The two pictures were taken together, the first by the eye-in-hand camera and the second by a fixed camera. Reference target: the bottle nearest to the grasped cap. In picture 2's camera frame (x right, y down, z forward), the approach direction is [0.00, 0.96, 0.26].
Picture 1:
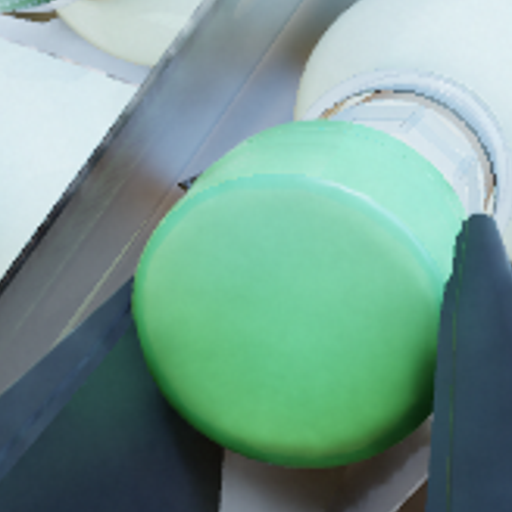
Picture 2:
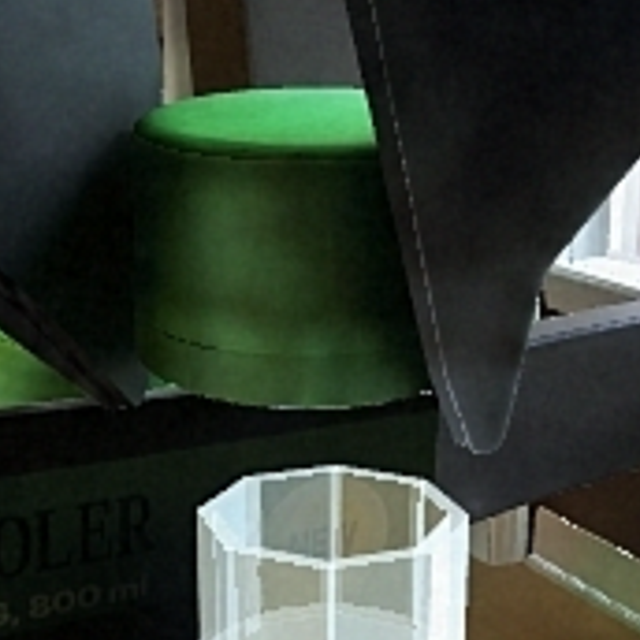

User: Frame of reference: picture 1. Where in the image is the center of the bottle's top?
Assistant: (369, 216)

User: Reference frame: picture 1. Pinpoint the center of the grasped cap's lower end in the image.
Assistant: (328, 259)

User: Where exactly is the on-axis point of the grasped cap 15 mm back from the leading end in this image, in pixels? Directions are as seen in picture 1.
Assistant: (293, 322)

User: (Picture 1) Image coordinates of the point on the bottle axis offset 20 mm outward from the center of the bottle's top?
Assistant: (325, 266)

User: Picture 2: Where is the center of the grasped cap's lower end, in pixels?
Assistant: (312, 341)

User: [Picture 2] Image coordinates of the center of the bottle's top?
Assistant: (331, 512)

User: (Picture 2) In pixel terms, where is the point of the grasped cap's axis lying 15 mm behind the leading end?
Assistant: (310, 138)

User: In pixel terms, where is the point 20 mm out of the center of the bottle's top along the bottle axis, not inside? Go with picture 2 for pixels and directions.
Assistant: (332, 255)

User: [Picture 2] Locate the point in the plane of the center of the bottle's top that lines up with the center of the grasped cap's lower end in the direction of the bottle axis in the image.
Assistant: (312, 514)

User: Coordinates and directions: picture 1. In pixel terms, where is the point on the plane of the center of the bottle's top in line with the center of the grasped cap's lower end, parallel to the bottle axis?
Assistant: (358, 226)

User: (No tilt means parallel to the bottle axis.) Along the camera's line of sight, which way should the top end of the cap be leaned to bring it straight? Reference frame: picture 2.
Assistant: Away from the camera

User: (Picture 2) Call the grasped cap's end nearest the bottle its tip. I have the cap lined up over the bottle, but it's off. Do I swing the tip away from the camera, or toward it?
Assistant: Toward the camera.

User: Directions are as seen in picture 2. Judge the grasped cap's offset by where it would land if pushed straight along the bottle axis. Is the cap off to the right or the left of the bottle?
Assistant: It's off to the left.

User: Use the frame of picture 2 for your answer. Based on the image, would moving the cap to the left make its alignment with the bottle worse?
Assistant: Yes

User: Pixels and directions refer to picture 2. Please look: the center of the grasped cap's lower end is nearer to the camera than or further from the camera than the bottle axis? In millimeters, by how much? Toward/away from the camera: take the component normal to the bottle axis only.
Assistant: 0 mm

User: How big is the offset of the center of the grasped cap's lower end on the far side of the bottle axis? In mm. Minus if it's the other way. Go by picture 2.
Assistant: 0

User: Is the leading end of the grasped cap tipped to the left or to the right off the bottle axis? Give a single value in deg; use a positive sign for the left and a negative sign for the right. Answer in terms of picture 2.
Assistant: 0

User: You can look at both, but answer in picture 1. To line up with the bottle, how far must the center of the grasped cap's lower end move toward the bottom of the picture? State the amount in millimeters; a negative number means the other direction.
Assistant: -1

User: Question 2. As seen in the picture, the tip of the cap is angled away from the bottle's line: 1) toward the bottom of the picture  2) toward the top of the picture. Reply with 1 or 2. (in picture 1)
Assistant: 2

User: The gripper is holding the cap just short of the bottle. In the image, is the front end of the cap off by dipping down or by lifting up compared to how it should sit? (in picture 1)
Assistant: up
